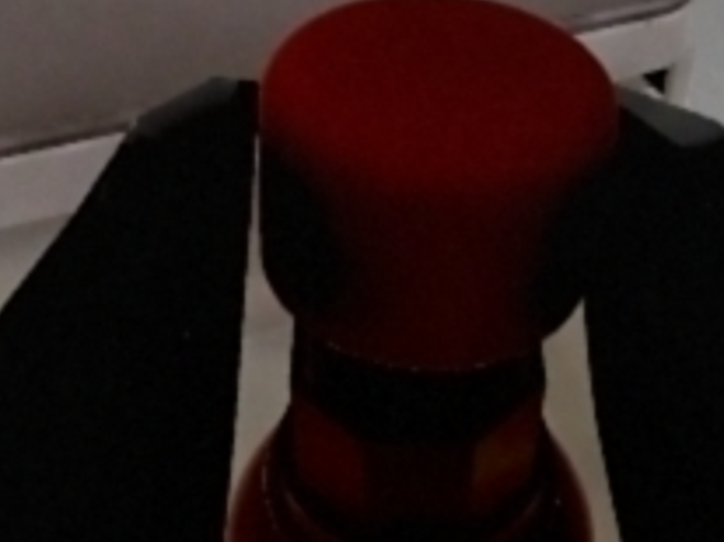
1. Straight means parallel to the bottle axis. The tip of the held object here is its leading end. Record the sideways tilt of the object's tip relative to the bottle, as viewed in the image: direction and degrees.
Left, 2.9°
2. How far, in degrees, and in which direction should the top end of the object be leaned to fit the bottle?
2.9° to the left
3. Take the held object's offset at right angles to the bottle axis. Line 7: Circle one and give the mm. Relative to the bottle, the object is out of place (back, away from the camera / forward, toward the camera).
Back, away from the camera, 5.4 mm
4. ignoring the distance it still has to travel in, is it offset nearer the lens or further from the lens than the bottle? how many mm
further from the lens, 5.4 mm
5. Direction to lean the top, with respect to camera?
Toward the camera.
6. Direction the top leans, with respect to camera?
Away from the camera.
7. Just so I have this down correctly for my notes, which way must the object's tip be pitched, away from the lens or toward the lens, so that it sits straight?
Away
